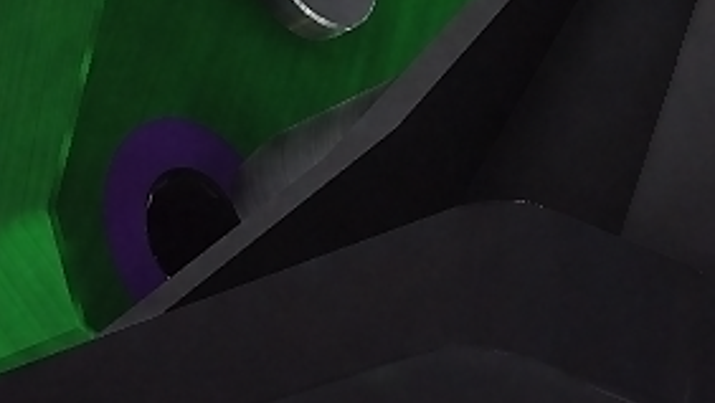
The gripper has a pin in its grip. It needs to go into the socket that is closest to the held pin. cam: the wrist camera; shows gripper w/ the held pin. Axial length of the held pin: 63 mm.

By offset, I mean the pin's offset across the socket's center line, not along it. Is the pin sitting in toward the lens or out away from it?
out
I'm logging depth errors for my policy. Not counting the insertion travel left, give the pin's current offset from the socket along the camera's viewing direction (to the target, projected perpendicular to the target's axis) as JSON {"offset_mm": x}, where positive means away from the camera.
{"offset_mm": 4.7}
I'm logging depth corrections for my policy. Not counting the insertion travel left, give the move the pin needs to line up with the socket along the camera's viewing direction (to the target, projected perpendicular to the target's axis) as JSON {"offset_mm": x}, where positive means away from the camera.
{"offset_mm": -4.7}
